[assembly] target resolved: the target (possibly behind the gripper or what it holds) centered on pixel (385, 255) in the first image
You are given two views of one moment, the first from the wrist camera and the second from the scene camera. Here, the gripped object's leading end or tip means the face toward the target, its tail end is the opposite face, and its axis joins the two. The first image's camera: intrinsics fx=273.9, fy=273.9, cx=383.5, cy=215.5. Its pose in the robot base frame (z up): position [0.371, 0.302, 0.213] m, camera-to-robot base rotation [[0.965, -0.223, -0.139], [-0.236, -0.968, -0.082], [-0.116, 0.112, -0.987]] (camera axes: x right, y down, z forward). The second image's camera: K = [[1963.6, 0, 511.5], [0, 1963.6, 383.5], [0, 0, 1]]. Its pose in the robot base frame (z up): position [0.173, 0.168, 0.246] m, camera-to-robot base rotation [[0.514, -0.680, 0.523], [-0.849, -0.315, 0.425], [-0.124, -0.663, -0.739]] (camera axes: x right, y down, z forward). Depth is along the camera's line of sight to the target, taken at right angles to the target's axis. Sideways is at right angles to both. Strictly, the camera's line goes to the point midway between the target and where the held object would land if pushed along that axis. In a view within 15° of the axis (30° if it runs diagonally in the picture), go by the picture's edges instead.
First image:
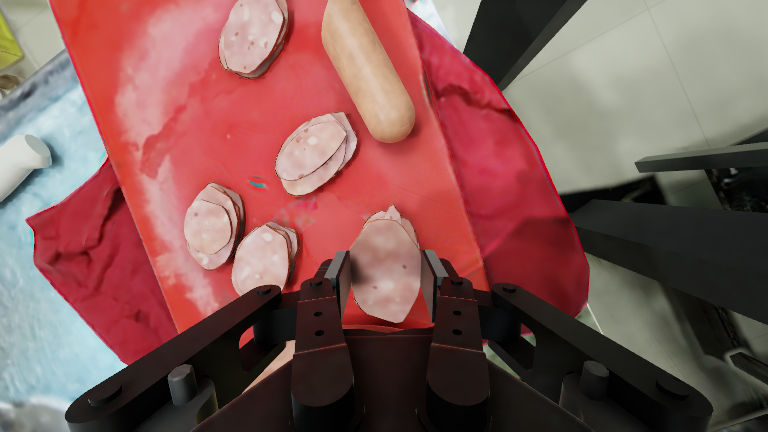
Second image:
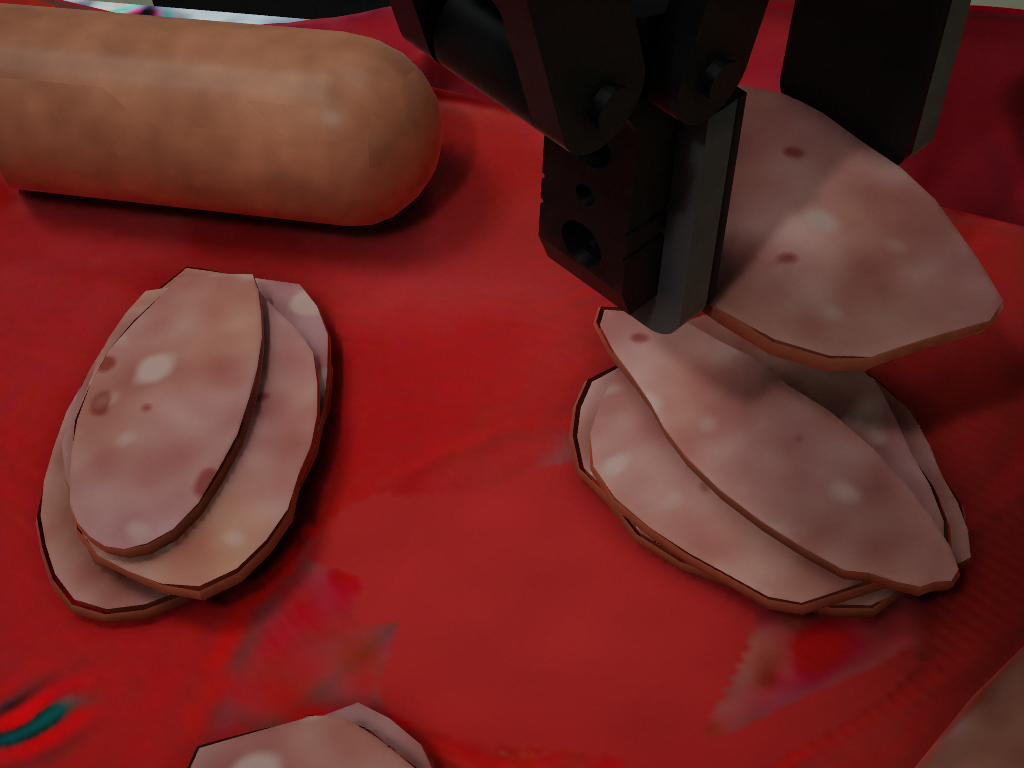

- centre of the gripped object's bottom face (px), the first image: [385, 272]
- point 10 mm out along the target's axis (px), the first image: [384, 258]
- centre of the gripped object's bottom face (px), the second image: [764, 221]
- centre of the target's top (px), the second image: [757, 435]
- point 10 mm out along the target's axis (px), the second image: [754, 390]
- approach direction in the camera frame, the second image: [0.12, 0.66, 0.74]
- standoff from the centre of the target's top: 40 mm
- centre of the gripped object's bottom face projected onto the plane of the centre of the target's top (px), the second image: [771, 417]
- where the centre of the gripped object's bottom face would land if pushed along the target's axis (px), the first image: [391, 254]
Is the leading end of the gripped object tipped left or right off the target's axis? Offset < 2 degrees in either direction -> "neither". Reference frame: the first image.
left
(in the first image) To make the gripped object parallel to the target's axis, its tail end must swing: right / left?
left
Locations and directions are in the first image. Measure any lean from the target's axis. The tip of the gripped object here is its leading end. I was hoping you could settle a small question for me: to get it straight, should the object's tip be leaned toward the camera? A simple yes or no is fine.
No
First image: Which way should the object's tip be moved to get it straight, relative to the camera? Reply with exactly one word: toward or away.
away
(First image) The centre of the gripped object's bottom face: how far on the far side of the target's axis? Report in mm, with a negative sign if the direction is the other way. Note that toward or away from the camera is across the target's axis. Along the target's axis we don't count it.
-2
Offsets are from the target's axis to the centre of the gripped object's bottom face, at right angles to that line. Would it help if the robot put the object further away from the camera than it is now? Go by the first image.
Yes
